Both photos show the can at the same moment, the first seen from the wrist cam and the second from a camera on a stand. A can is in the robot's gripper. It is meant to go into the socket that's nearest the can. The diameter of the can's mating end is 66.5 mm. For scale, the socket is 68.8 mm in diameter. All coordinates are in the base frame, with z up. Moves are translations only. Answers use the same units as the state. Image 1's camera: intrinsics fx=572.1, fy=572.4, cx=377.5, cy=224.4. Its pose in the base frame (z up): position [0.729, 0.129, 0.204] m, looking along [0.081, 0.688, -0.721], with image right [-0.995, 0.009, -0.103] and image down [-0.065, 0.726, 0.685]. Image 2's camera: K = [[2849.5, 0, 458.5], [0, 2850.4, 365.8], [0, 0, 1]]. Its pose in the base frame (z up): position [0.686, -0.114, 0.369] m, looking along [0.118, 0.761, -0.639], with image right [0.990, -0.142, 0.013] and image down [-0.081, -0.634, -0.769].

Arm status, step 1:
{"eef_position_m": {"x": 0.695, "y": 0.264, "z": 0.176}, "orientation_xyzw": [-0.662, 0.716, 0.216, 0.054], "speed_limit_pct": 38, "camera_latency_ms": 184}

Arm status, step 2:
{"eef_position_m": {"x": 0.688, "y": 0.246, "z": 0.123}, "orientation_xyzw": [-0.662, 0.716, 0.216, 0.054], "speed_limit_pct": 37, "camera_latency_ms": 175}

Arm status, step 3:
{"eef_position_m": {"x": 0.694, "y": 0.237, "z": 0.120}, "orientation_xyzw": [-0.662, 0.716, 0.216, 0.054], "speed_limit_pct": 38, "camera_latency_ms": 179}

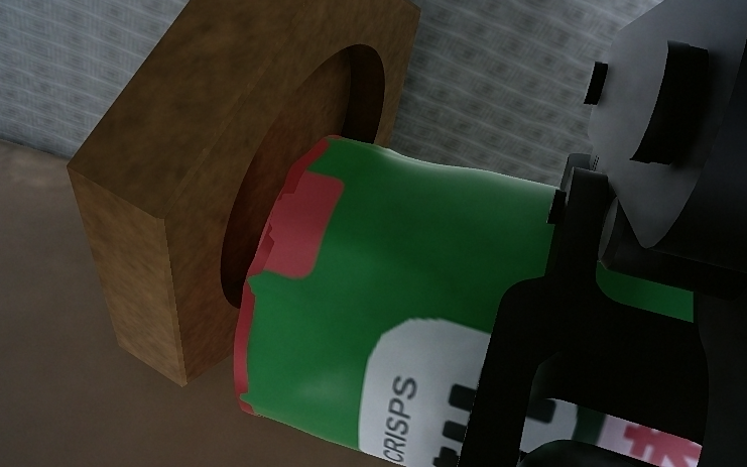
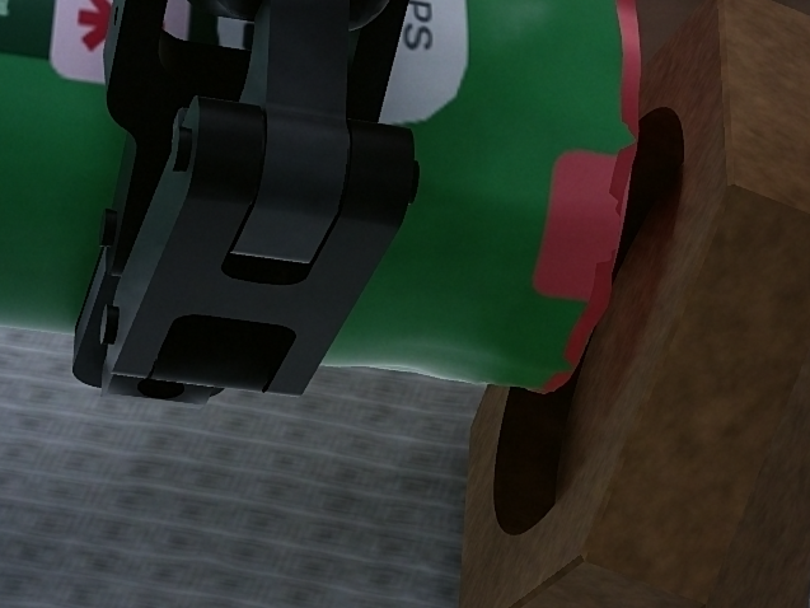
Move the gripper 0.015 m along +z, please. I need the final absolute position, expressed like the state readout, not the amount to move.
{"x": 0.694, "y": 0.237, "z": 0.135}

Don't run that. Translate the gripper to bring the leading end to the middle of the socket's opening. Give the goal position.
{"x": 0.693, "y": 0.223, "z": 0.103}
